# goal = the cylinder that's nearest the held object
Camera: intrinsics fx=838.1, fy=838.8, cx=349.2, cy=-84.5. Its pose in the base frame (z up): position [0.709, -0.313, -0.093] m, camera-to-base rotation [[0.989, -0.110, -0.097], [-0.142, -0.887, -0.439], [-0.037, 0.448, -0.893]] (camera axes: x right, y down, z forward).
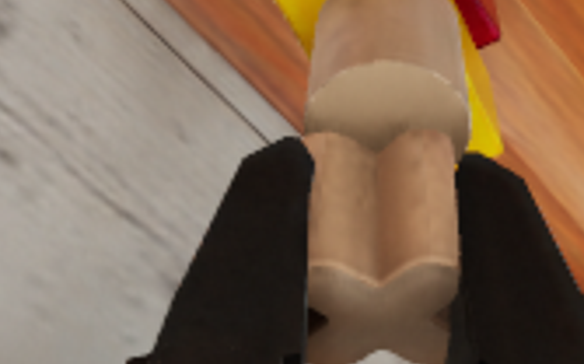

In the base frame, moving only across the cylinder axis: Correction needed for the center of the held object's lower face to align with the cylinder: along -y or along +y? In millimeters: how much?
10.4 mm +y
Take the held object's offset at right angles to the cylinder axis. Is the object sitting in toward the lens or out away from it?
out
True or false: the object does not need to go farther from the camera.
True
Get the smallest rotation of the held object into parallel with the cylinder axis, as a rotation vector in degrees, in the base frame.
[-5, 0, 0]
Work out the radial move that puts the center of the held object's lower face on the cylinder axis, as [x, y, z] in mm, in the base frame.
[2.9, 10.4, 0.0]
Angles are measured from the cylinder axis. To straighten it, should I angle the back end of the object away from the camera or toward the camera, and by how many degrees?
Toward the camera, 5 degrees
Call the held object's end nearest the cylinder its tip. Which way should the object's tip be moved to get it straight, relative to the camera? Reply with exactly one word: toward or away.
away
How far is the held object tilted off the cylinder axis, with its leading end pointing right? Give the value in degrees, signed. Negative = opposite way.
-1
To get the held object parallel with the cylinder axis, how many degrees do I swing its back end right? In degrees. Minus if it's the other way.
-1
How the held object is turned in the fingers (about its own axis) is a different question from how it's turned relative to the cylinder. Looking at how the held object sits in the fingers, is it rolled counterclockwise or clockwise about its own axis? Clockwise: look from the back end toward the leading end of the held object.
Counterclockwise
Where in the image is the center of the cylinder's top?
(387, 130)
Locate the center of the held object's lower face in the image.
(378, 185)
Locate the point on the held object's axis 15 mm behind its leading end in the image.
(378, 260)
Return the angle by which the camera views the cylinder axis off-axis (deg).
41
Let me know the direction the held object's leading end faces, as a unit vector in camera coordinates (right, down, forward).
[0.02, -0.52, 0.85]
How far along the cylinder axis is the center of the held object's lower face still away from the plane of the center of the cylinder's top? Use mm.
1.5 mm
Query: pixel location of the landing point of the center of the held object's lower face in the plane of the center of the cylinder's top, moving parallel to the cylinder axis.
(378, 178)
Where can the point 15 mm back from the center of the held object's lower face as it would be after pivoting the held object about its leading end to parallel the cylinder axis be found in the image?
(377, 255)
